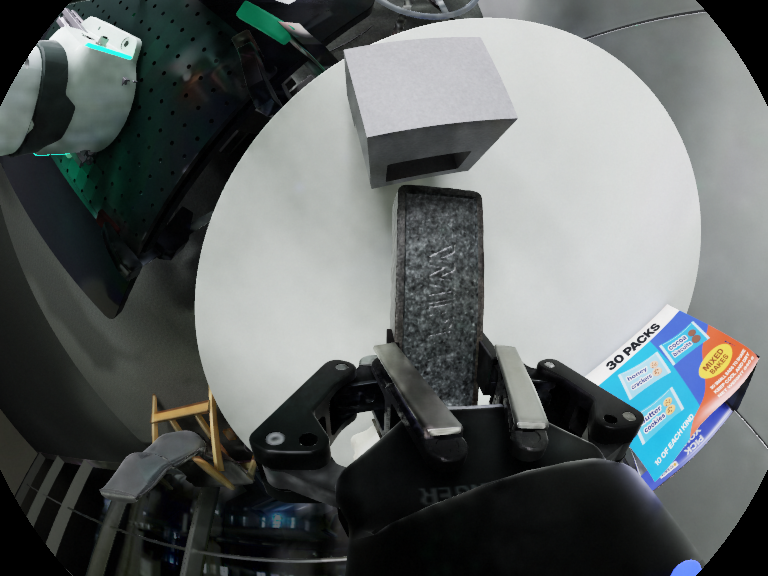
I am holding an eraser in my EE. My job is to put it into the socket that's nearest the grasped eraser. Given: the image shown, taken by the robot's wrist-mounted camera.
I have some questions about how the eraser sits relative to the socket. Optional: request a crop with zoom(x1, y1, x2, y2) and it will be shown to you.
zoom(200, 20, 600, 420)
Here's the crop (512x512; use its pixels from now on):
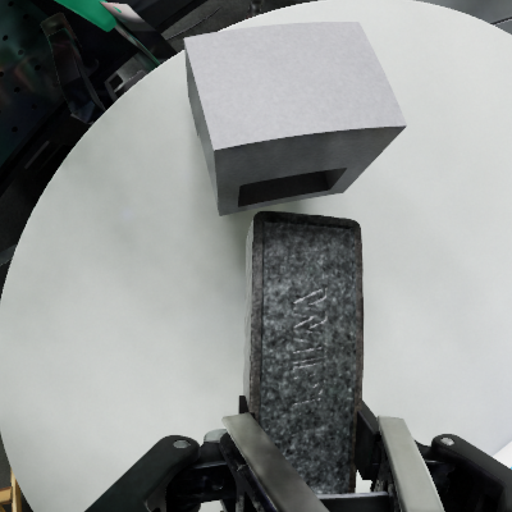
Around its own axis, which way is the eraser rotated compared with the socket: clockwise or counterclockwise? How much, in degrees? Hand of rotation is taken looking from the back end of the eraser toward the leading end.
3° clockwise
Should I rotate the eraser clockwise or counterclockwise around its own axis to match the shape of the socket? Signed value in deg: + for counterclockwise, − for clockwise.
3
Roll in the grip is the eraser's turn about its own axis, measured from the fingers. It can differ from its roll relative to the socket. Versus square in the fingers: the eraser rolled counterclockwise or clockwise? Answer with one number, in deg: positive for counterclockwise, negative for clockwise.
-3
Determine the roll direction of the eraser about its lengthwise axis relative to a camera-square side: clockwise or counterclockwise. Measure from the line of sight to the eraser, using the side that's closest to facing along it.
Clockwise
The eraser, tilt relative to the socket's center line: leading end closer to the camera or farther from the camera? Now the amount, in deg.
10° farther
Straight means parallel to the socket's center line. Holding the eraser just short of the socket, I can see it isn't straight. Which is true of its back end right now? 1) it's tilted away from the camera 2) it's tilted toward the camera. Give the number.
2
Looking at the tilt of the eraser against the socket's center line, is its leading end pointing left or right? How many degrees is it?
13° right
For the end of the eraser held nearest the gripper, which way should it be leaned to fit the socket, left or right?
right
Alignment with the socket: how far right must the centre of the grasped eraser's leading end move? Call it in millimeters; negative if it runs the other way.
-0.2
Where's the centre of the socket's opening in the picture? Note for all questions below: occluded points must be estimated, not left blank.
(289, 187)
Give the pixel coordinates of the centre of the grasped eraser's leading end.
(300, 224)
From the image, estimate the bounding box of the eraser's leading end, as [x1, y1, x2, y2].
[249, 208, 358, 238]
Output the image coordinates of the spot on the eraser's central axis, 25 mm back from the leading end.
(301, 276)
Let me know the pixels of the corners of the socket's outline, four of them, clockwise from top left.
(239, 185), (348, 167), (330, 190), (237, 207)
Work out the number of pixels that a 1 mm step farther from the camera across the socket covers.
0.6
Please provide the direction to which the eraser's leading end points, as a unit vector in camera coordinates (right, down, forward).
[0.02, -1.00, 0.04]
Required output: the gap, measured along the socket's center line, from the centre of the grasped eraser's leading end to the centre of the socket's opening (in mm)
19.4
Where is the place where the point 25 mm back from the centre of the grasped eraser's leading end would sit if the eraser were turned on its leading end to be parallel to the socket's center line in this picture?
(313, 276)
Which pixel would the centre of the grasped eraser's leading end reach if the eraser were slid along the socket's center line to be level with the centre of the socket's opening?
(290, 187)
